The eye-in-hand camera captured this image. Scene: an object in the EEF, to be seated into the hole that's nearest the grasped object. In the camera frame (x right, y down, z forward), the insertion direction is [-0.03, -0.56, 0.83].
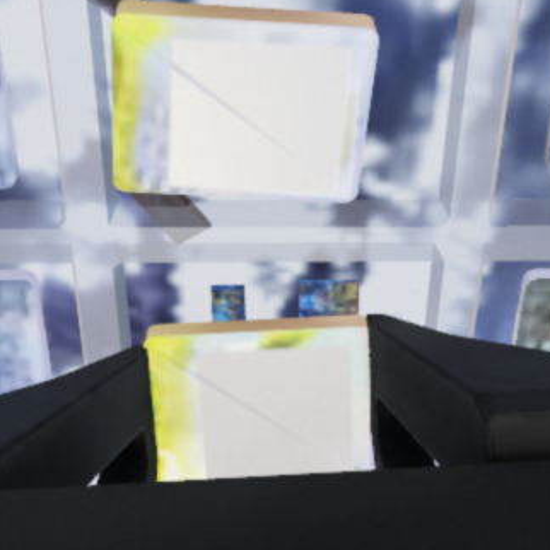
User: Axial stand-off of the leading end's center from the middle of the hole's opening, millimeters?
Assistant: 4.3 mm
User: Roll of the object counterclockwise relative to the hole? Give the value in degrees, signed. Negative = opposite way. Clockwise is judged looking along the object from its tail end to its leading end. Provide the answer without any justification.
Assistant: 2.7
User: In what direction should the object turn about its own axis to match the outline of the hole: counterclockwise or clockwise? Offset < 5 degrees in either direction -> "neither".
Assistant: neither
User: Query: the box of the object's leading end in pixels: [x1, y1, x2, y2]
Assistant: [145, 311, 373, 479]
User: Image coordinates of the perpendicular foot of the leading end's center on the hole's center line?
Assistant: [278, 377]
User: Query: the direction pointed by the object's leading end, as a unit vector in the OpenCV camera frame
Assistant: [-0.03, -0.32, 0.95]
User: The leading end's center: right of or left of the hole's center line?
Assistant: Left
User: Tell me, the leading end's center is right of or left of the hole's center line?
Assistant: Left
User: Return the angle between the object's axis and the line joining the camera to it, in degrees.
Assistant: 30.7
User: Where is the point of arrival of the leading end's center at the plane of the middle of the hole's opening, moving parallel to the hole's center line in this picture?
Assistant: [262, 376]
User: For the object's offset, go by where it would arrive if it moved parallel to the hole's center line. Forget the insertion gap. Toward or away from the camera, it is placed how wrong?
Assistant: Too far away from the camera
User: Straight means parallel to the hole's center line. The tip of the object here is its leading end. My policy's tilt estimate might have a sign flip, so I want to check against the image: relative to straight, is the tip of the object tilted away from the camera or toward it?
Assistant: The tip is tilted away from the camera.
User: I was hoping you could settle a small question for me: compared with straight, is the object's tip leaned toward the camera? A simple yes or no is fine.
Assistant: No
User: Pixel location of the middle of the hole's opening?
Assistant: [278, 356]
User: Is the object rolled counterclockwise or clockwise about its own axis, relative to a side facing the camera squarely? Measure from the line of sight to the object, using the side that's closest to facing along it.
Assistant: Counterclockwise
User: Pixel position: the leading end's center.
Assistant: [262, 397]
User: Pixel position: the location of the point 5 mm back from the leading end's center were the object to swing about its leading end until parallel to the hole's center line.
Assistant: [262, 423]
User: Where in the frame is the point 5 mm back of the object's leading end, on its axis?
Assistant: [262, 415]
